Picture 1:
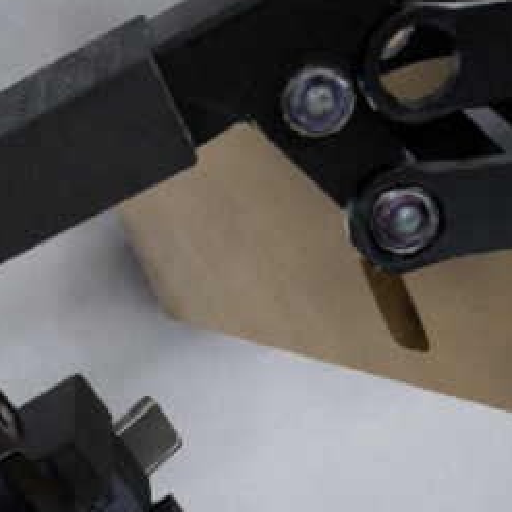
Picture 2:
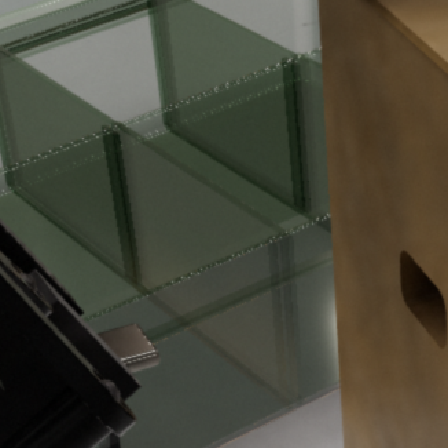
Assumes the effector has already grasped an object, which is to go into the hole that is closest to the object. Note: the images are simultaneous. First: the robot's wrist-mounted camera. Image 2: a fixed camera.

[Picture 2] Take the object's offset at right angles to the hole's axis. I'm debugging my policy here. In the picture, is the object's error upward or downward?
Upward
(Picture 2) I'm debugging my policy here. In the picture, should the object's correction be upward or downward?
Downward
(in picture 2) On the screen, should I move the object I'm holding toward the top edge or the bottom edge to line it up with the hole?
bottom
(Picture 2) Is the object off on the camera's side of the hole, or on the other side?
the other side
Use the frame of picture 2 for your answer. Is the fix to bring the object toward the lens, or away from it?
Toward the lens, 4.2 mm.
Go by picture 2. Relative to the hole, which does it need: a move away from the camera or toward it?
toward
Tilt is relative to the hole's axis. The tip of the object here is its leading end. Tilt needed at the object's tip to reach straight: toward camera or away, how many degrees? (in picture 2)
Toward, 8°
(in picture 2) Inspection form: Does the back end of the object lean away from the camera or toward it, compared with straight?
The back end leans 8° toward the camera.
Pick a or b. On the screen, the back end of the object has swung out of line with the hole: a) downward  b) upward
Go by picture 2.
a
